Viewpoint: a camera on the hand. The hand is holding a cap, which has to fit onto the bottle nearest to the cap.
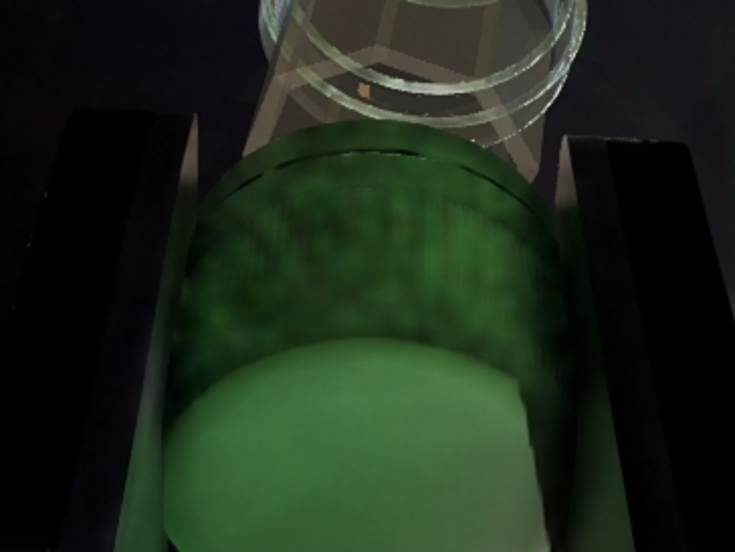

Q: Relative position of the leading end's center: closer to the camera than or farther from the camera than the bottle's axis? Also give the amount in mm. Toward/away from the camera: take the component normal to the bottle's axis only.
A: 0.5 mm farther

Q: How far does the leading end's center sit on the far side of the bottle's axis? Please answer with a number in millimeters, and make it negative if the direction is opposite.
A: 0.5

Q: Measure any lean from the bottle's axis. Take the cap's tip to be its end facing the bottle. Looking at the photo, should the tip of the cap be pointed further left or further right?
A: It should be pointed further right.

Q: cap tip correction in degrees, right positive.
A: 6

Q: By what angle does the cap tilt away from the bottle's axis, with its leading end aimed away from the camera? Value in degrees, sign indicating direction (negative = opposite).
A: 8

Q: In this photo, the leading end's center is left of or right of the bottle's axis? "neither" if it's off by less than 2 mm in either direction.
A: neither
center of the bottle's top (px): (388, 162)
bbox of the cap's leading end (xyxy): [184, 116, 567, 418]
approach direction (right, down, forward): [0.15, -0.59, 0.79]
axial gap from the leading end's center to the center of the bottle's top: 10.1 mm
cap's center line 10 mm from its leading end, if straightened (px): (350, 398)
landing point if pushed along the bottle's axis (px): (395, 169)
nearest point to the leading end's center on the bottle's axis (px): (367, 268)
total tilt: 10°
